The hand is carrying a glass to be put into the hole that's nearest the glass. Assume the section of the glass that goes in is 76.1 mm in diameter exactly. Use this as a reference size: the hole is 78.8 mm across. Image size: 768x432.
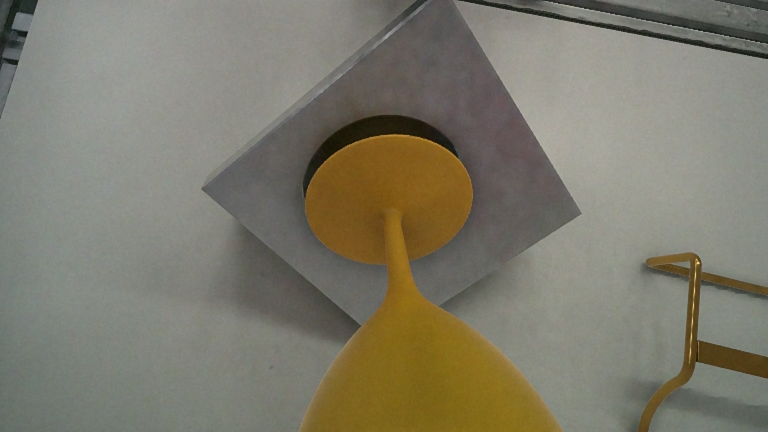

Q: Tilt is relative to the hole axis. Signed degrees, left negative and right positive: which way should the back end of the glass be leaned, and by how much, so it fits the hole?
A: +4°
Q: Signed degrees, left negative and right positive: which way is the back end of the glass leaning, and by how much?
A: -4°
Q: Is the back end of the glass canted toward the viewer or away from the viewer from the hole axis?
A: away
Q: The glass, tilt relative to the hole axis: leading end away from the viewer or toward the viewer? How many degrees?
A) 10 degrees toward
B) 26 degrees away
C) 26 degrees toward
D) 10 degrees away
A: A
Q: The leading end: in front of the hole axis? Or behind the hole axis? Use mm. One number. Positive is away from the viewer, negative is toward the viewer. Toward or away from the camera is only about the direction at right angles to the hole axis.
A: -0.1
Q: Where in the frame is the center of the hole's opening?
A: x=385, y=194
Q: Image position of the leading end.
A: x=389, y=205
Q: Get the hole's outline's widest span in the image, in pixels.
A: 165
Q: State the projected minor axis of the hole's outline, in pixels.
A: 144
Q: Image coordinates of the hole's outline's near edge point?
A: x=364, y=118
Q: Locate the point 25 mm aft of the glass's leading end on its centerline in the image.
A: x=395, y=244
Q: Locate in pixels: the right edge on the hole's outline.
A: x=465, y=173
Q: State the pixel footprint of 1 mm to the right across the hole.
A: 2.1
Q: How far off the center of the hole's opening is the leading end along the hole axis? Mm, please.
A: 11.2 mm
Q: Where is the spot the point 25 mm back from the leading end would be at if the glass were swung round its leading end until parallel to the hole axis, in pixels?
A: x=397, y=235
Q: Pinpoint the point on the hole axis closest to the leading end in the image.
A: x=388, y=206
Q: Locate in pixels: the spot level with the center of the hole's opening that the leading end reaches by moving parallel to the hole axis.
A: x=386, y=194
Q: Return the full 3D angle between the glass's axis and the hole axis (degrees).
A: 11
